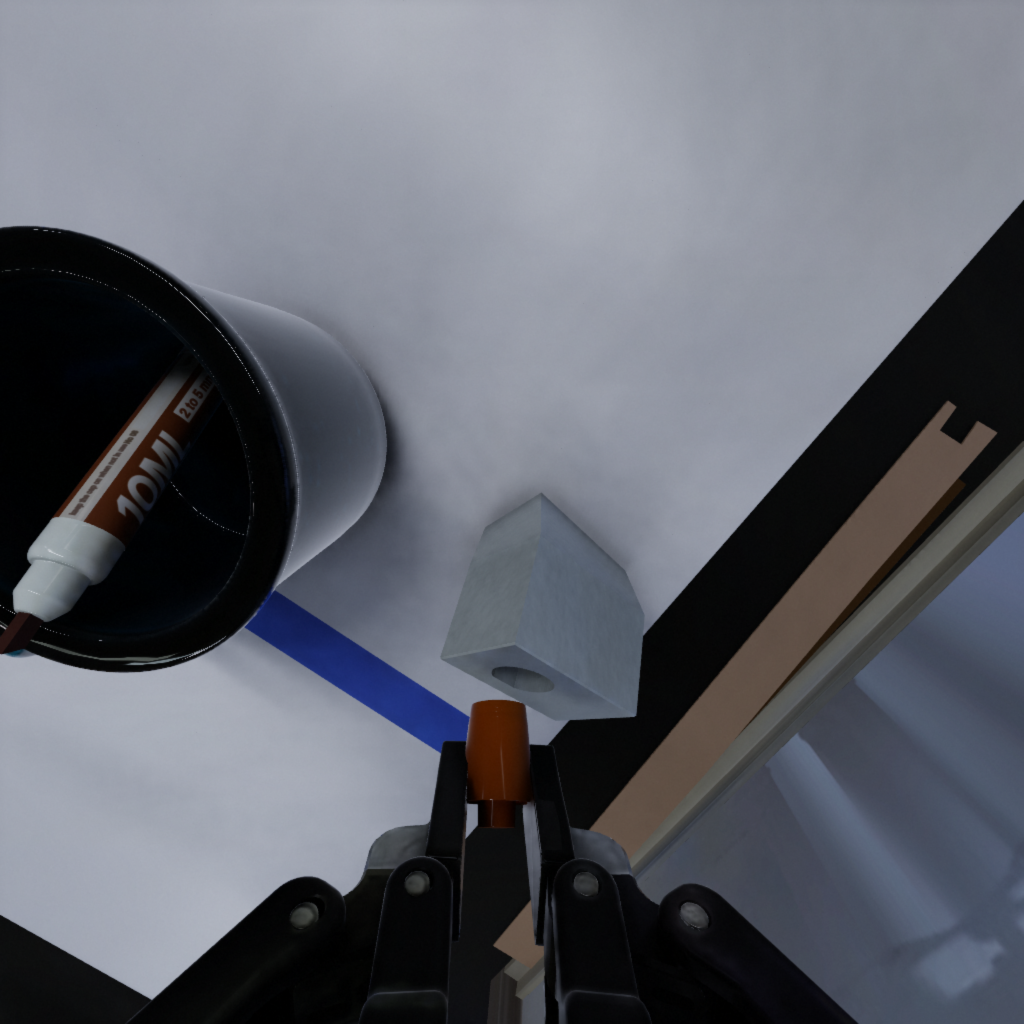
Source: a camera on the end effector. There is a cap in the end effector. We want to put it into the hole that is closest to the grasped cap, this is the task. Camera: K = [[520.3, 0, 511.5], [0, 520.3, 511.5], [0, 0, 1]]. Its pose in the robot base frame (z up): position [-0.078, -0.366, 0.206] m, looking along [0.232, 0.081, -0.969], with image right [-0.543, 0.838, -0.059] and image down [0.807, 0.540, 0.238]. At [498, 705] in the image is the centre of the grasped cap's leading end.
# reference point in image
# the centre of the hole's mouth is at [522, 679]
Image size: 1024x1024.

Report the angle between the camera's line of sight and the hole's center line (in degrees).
72
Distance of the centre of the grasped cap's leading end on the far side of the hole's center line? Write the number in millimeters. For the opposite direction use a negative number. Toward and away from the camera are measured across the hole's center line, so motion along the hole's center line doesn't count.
-4
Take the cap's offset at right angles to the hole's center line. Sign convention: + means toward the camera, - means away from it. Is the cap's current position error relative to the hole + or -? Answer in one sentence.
The error is +.
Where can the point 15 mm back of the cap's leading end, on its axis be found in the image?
[497, 766]
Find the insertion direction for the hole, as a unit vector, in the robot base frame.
[-0.62, -0.19, -0.76]
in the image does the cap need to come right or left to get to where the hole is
right
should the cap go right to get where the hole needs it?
yes
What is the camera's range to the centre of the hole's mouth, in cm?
15.8 cm
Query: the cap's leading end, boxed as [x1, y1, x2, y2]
[470, 699, 526, 712]
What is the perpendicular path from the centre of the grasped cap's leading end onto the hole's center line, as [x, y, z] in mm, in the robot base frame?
[1.2, 6.0, -2.5]
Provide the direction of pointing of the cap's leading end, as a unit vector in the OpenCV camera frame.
[0.01, -0.84, 0.54]
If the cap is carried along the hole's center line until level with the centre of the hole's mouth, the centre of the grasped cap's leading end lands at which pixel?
[506, 670]
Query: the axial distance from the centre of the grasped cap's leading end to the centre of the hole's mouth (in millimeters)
10
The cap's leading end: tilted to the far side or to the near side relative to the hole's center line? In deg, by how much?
3° to the near side
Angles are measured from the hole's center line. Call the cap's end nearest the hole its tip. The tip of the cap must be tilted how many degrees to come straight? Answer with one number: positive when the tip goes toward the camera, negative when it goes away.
-3°
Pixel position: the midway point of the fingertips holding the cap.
[497, 775]
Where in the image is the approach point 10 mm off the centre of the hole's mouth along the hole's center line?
[515, 714]
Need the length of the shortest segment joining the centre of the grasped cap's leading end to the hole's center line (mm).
7
